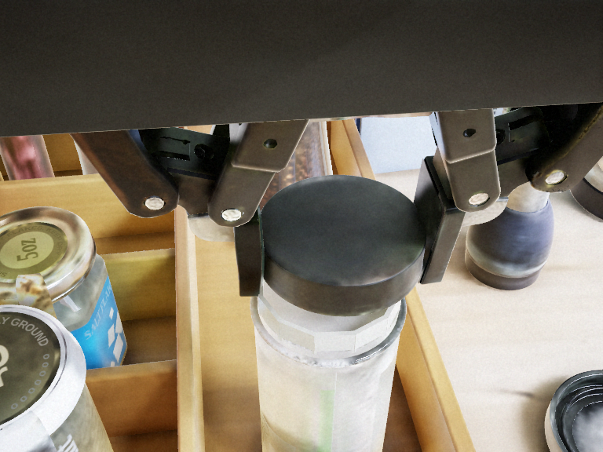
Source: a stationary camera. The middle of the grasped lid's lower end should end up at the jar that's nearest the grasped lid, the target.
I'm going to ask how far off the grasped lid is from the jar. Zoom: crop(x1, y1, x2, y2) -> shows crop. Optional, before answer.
crop(210, 120, 520, 430)
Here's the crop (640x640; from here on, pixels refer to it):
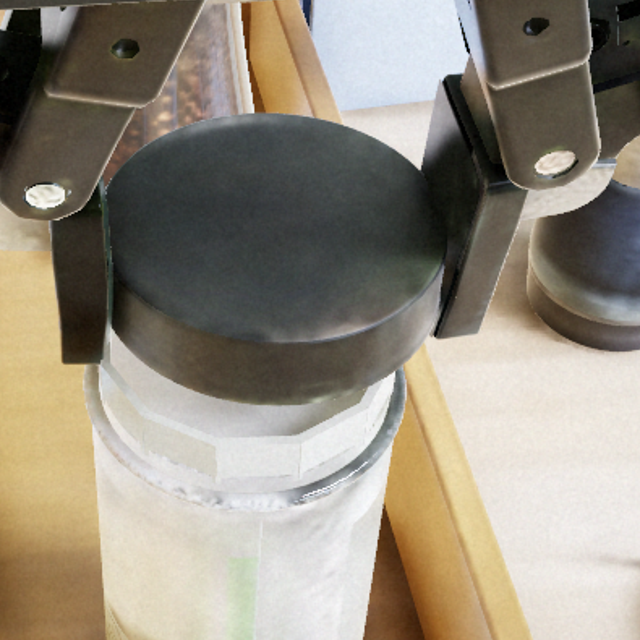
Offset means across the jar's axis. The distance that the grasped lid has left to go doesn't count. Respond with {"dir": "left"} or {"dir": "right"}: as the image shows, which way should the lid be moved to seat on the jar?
{"dir": "left"}
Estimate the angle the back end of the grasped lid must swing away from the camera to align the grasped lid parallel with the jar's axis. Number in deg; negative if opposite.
-1
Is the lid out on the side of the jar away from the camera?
Yes
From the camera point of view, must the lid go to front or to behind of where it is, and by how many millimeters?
To front, 5.9 mm
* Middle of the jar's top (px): (246, 329)
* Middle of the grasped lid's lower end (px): (268, 278)
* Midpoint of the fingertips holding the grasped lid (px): (263, 310)
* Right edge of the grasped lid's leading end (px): (439, 286)
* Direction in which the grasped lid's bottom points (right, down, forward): [0.00, 0.75, 0.66]
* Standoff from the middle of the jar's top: 5.0 mm
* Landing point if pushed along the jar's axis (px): (266, 302)
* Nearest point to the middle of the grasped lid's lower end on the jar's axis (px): (247, 305)
